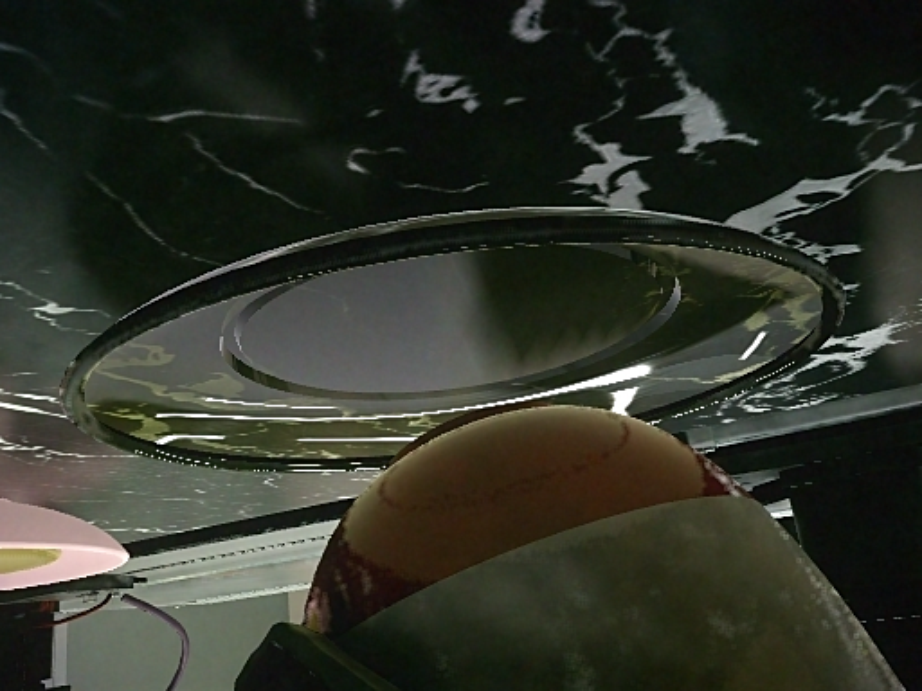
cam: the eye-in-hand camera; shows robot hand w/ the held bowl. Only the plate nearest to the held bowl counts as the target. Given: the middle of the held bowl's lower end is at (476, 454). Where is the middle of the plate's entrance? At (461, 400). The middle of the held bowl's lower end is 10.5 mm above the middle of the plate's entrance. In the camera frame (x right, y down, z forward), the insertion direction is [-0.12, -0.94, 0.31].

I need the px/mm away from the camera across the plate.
1.1
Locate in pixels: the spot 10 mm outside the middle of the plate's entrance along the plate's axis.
(467, 445)
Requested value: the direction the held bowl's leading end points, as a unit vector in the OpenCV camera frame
[-0.32, -0.80, 0.50]
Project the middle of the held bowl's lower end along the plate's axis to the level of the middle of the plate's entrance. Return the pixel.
(470, 409)
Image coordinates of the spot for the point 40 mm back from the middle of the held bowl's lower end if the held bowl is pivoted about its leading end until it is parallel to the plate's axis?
(500, 642)
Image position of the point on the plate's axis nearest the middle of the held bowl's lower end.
(467, 447)
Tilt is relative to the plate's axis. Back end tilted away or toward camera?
toward
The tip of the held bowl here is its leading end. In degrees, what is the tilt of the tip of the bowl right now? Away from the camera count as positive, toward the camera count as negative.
+13°
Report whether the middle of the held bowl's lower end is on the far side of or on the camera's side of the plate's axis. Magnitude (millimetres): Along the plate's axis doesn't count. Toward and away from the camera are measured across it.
far side, 10.1 mm
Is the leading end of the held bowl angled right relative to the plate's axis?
no
